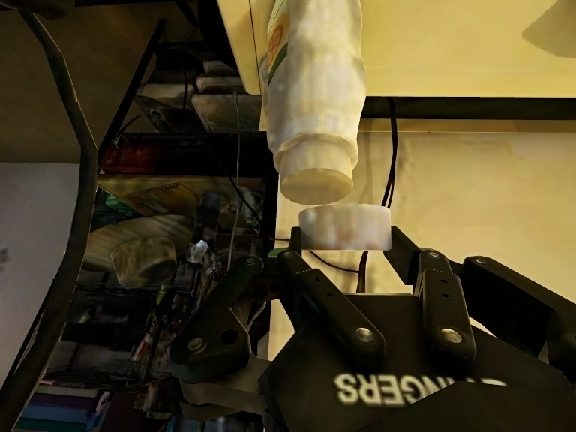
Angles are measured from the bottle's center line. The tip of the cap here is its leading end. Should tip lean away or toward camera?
away
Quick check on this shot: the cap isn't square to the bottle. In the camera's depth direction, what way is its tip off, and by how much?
Toward the camera, 15°
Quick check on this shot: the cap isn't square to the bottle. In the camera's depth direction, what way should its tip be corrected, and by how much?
Away from the camera, 15°
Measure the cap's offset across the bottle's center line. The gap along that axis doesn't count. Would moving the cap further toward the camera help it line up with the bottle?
No
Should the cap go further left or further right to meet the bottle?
left
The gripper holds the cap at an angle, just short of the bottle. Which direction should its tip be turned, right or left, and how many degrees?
Left, 2 degrees
